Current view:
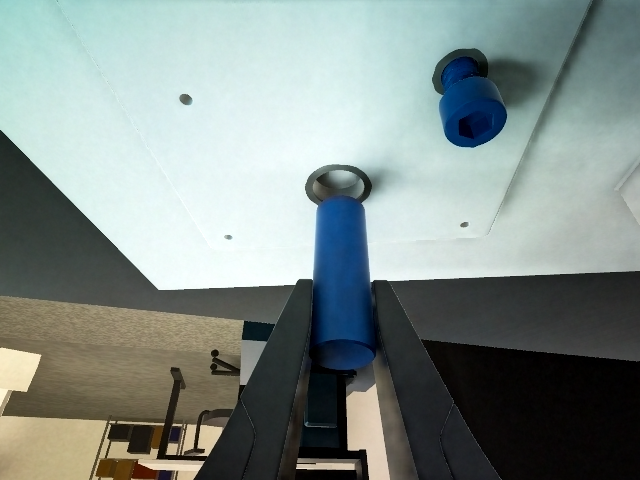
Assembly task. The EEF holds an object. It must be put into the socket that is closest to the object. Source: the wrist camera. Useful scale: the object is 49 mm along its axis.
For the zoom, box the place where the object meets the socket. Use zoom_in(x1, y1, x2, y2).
zoom_in(210, 120, 510, 420)
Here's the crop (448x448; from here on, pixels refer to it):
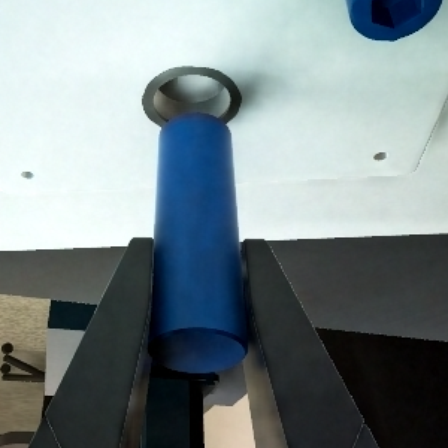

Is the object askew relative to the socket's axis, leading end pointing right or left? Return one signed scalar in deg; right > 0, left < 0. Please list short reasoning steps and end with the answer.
Leading end at (195, 138)
30 mm back along its center line: (196, 252)
If it were straight, that would be at (198, 262)
The difference has a component of 1.0 px left
At about 5.41 px/mm, that's 1.0 / 5.41 = 0.2 mm
Its tail end leans asin(0.2 / 30) = 0° that way
So: 0

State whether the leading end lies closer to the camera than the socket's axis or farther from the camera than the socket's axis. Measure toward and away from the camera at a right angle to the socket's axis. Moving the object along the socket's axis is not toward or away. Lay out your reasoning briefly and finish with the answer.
Leading end at (195, 138), socket at (191, 103)
Gap along the axis ≈ 7.4 mm
Pushed straight in, it lands at (194, 113)
Its miss has a component of 10.2 px farther from the camera
Scale that way ≈ 3.03 px/mm
Offset = 10.2 / 3.03 = 3.4 mm
So: Farther

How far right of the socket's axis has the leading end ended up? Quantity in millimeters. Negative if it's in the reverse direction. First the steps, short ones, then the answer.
Leading end at (195, 138), socket at (191, 103)
Gap along the axis ≈ 7.4 mm
Pushed straight in, it lands at (194, 113)
Its miss has a component of 2.4 px right
Scale that way ≈ 4.47 px/mm
Offset = 2.4 / 4.47 = 0.5 mm
So: 0.5

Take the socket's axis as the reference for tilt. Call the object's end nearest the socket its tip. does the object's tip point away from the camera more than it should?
yes

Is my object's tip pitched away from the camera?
Yes.

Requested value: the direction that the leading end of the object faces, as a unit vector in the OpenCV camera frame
[0.03, -0.74, 0.67]

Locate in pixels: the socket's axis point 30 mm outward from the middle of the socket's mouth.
(194, 219)
